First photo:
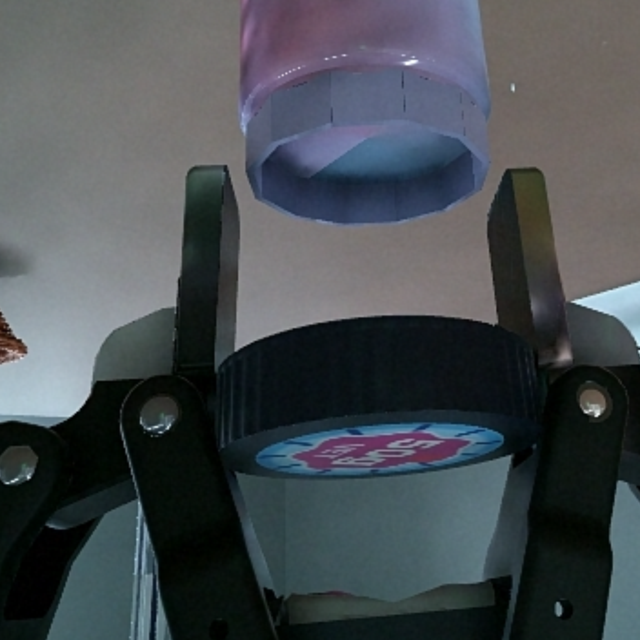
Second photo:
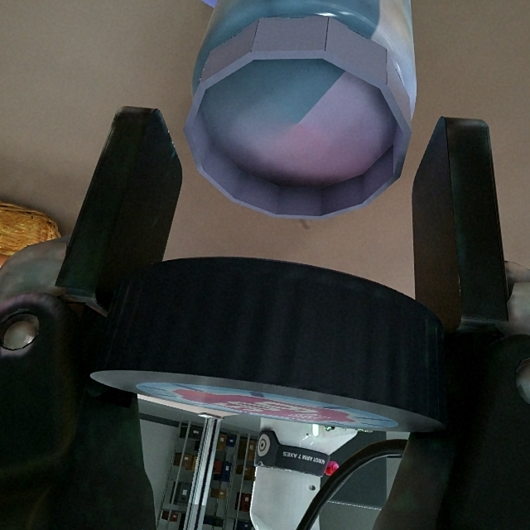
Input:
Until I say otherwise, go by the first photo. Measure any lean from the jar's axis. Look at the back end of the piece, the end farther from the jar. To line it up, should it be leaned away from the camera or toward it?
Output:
Away
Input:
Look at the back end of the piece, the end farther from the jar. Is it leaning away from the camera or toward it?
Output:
Toward it
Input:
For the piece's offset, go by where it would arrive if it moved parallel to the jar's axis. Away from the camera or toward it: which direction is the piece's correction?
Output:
Away from the camera.
